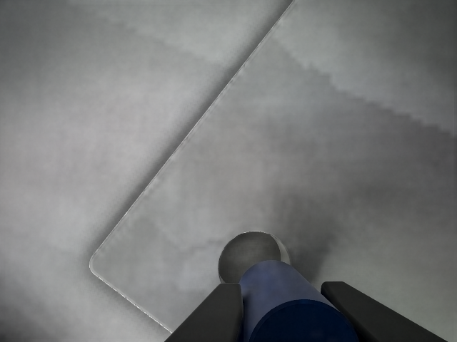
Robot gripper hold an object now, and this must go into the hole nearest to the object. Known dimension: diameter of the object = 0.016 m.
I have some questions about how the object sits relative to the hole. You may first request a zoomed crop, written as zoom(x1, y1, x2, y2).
zoom(160, 132, 370, 342)
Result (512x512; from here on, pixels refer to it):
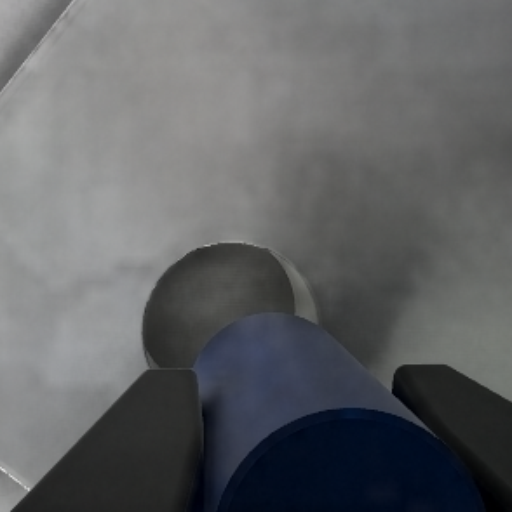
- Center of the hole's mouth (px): (231, 330)
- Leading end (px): (272, 398)
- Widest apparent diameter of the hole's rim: 177 px
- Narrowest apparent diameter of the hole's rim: 174 px
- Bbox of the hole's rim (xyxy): [143, 242, 319, 419]
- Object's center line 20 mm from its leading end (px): (296, 443)
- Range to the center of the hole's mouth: 13.0 cm
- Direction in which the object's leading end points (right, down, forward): [-0.01, 0.05, 1.00]

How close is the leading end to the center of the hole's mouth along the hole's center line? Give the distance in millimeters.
Unclear from nearly end-on: about 0 to 6 mm. A side view would settle it.
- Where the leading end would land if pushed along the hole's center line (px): (268, 392)

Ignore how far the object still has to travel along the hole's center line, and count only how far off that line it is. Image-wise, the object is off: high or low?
Low

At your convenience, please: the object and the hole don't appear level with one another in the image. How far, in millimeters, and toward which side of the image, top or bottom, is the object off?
Toward the bottom, 5.9 mm

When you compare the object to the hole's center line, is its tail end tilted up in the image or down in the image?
Up

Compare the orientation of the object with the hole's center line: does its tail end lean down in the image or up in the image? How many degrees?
2° up
